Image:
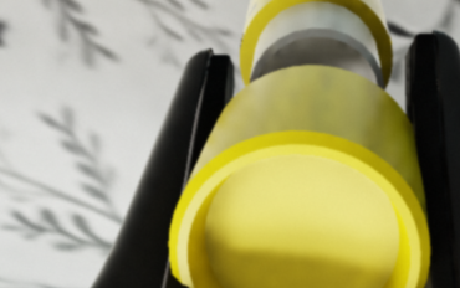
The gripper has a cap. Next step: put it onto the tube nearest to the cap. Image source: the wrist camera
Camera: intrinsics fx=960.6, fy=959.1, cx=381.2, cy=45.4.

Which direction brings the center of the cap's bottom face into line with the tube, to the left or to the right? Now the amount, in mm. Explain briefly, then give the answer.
Leading end at [314, 167], tube at [317, 95]
Gap along the axis ≈ 24.4 mm
Pushed straight on, it lands at [313, 95]
Its miss has a component of 3.4 px to the left
Scale that way ≈ 6.97 px/mm
Offset = 3.4 / 6.97 = 0.5 mm
Answer: 0.5 mm right
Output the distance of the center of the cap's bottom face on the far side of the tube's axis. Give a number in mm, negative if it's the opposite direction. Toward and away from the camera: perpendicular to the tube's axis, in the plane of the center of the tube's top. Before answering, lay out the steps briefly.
Leading end at [314, 167], tube at [317, 95]
Gap along the axis ≈ 24.4 mm
Pushed straight on, it lands at [313, 95]
Its miss has a component of 0.0 px nearer to the camera
Scale that way ≈ 6.5 px/mm
Offset = 0.0 / 6.5 = 0.0 mm
Answer: 0.0
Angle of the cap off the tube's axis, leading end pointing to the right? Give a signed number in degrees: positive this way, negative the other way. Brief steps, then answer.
Leading end at [314, 167]
20 mm back along its center line: [300, 246]
If it were straight, that would be at [314, 252]
The difference has a component of 13.5 px to the left
At about 10.05 px/mm, that's 13.5 / 10.05 = 1.3 mm
Its tail end leans asin(1.3 / 20) = 4° that way, so its leading end points to the right
Answer: 4
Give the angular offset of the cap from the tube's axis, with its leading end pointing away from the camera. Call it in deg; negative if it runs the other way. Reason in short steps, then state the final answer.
If it were straight, the cap would be seen about 25° from end-on
It's seen about 23° from end-on
Its tail end leans 25 - 23 = 2° nearer to the camera, so its leading end points further from the camera
Answer: 2
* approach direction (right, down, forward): [-0.07, -0.31, 0.95]
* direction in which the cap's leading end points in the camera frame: [0.00, -0.27, 0.96]
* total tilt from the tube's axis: 4°
